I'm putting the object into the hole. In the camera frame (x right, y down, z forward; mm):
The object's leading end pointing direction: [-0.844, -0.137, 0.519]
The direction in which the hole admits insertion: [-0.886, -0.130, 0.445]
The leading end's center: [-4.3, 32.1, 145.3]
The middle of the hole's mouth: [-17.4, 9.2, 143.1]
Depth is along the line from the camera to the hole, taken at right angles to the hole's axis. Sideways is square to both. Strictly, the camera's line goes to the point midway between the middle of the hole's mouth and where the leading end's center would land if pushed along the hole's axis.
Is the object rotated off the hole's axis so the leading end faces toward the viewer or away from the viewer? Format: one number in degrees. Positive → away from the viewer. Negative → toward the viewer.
+5

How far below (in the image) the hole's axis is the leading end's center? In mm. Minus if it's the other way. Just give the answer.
+18.9

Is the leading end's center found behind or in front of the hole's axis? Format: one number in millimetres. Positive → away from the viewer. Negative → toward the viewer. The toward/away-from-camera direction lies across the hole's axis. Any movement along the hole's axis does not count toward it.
+12.6

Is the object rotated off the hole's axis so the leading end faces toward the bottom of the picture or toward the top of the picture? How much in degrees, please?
Up, 2°
